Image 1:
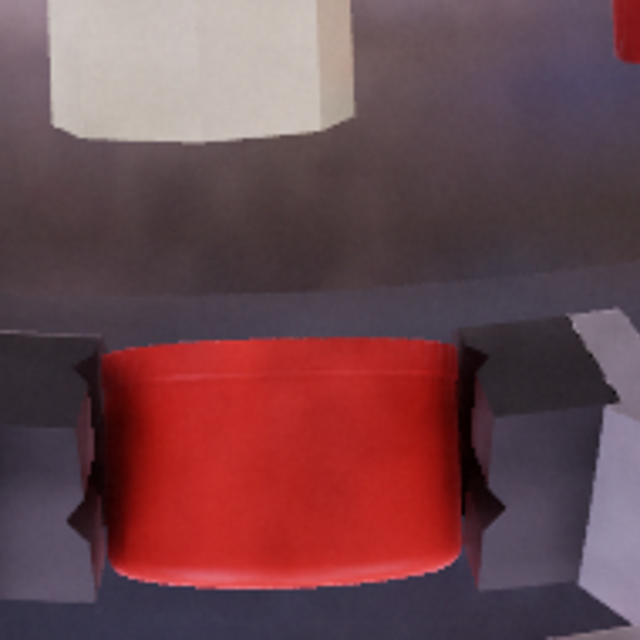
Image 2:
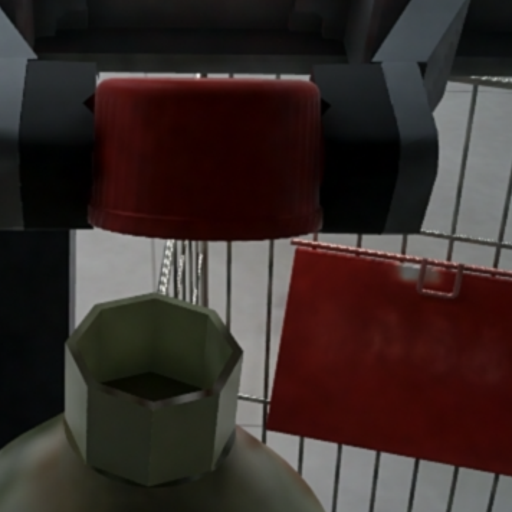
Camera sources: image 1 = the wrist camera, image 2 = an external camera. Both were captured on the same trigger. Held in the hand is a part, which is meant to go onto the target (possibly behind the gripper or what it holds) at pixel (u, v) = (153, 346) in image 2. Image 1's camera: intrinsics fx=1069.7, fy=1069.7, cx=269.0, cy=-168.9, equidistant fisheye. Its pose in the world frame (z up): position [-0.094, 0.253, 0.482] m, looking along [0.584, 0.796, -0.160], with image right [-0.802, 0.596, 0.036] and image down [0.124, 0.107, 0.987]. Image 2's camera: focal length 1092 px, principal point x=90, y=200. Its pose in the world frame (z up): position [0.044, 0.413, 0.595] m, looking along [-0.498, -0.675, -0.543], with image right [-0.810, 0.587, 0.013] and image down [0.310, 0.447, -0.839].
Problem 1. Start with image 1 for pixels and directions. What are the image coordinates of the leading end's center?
x=279, y=360
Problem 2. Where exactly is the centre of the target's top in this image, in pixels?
x=201, y=123
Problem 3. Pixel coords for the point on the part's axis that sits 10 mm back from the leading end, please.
x=282, y=472
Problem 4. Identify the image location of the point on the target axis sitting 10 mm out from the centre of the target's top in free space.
x=206, y=237
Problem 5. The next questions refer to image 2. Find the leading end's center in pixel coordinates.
x=203, y=223
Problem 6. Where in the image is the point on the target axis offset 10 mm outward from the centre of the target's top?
x=156, y=291
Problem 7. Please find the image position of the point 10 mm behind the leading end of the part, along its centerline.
x=205, y=147
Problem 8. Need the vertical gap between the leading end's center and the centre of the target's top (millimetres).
21.4
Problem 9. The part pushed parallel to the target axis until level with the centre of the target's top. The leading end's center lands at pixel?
x=193, y=346
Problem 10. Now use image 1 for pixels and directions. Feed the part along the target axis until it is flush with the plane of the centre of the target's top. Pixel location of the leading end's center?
x=270, y=121
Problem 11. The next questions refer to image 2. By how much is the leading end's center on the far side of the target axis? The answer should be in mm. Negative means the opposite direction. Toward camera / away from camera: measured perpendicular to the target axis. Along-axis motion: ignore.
0.7
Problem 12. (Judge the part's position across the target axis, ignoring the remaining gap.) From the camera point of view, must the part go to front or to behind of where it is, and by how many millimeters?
To front, 0.7 mm
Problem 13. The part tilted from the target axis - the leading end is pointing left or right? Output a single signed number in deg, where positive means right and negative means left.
3
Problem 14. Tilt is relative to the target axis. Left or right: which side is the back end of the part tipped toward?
Left
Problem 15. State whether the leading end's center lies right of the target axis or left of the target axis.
Right
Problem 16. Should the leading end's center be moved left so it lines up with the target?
Yes
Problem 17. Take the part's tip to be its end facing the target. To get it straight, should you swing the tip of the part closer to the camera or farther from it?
farther
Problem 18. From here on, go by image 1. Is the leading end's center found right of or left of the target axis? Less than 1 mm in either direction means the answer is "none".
Right
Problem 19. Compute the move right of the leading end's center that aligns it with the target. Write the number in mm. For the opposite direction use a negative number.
-5.8
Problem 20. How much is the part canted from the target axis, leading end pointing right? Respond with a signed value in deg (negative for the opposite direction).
1
